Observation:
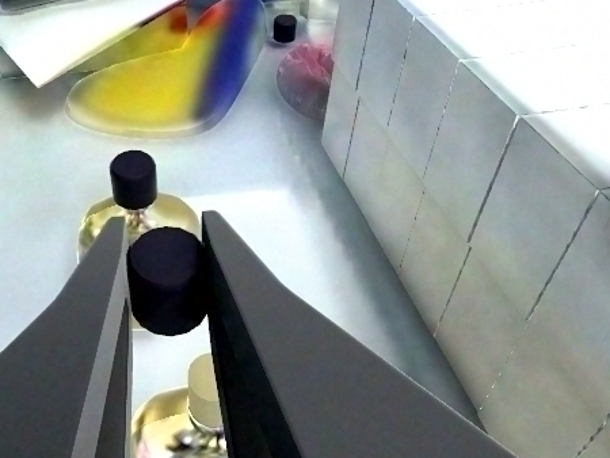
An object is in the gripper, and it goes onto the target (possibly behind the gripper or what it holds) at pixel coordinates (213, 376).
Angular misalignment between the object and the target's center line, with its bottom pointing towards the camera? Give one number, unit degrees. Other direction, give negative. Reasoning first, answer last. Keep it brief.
Bottom at [169, 302]
10 mm back along its center line: [167, 268]
If it were straight, that would be at [167, 269]
The difference has a component of 0.6 px further from the camera
At about 4.45 px/mm, that's 0.6 / 4.45 = 0.1 mm
Its rear end leans asin(0.1 / 10) = 1° that way, so its bottom points nearer to the camera
Answer: +1
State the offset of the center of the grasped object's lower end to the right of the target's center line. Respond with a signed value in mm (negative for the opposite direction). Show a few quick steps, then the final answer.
Bottom at [169, 302], target at [213, 376]
Gap along the axis ≈ 31.6 mm
Pushed straight on, it lands at [175, 389]
Its miss has a component of 38.0 px to the left
Scale that way ≈ 4.48 px/mm
Offset = 38.0 / 4.48 = 8.5 mm
Answer: -8.5
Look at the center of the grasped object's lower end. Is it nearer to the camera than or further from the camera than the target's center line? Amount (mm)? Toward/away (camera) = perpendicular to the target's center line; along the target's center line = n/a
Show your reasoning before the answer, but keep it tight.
Bottom at [169, 302], target at [213, 376]
Gap along the axis ≈ 31.6 mm
Pushed straight on, it lands at [175, 389]
Its miss has a component of 13.8 px nearer to the camera
Scale that way ≈ 4.29 px/mm
Offset = 13.8 / 4.29 = 3.2 mm
Answer: nearer, 3.2 mm
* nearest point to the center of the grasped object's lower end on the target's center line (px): [213, 288]
